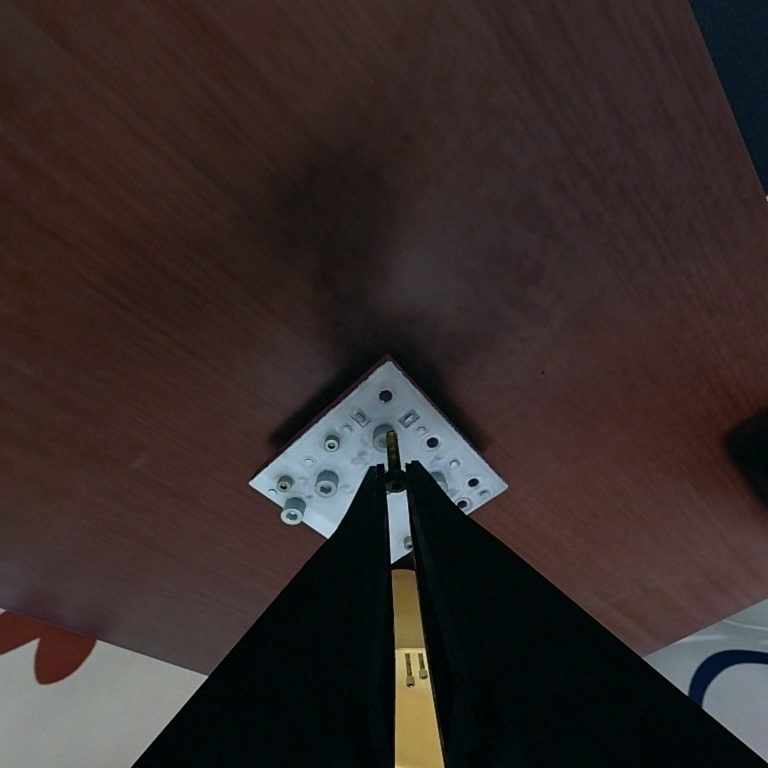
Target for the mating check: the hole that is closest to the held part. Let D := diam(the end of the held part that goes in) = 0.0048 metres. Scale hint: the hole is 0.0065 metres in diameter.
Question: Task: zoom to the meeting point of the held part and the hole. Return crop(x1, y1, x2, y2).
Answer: crop(320, 330, 480, 490)
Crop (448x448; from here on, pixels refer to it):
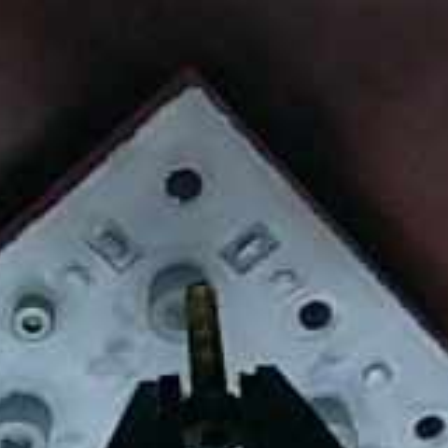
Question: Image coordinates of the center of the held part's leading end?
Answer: [199, 290]
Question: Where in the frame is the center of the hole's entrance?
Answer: [184, 185]
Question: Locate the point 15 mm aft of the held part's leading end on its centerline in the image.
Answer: [207, 373]
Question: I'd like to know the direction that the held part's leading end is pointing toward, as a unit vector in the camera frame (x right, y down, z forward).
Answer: [-0.05, -0.59, 0.80]
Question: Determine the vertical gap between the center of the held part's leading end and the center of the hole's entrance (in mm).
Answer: 30
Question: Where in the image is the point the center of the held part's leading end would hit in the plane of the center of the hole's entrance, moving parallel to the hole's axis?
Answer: [188, 201]
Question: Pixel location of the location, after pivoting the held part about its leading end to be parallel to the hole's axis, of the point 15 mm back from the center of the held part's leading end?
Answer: [207, 353]
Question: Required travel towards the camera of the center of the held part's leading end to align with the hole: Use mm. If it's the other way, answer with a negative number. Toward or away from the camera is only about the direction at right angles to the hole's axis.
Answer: +3
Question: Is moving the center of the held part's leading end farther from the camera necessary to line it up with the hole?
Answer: No
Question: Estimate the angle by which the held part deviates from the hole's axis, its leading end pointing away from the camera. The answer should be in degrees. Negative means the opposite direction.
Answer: -14
